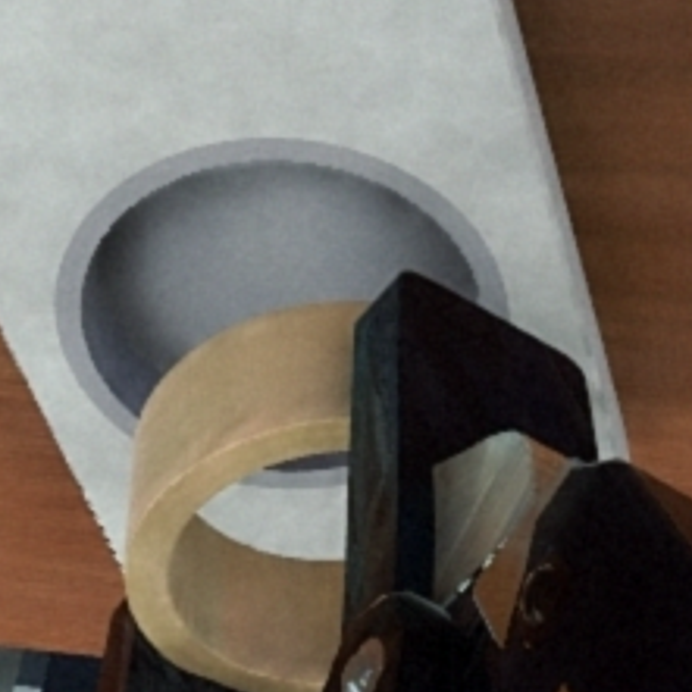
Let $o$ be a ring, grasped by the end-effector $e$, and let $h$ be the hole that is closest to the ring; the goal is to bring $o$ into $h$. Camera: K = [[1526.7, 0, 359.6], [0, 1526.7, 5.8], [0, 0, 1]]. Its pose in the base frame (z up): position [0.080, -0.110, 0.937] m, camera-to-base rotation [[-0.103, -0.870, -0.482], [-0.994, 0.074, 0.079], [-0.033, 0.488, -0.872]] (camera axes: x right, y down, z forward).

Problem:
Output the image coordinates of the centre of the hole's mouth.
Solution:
(281, 326)

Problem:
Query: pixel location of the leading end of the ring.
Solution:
(337, 448)

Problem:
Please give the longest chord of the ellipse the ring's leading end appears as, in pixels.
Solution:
405 px

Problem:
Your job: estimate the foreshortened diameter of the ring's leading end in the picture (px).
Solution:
282 px

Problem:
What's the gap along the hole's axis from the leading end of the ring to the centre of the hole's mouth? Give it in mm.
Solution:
18.6 mm

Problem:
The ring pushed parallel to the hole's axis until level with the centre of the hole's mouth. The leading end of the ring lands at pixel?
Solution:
(345, 324)

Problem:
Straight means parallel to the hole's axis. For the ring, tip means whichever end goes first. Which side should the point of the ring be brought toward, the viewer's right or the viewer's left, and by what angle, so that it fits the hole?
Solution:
The viewer's right, 6.1°

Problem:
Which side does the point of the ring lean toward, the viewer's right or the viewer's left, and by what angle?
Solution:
The viewer's left, 6.1°

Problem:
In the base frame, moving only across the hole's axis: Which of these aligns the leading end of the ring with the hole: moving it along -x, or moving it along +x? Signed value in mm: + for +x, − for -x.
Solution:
+0.2

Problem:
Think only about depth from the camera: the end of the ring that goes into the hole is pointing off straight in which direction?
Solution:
Toward the camera

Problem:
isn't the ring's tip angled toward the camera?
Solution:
yes

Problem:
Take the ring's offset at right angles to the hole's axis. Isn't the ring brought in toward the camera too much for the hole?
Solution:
Yes

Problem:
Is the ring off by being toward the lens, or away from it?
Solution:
Toward the lens, 1.1 mm.

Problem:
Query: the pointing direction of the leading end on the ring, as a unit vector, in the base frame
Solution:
[0.05, 0.10, -0.99]

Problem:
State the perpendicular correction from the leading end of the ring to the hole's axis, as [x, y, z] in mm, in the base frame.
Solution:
[0.2, 7.1, 0.0]
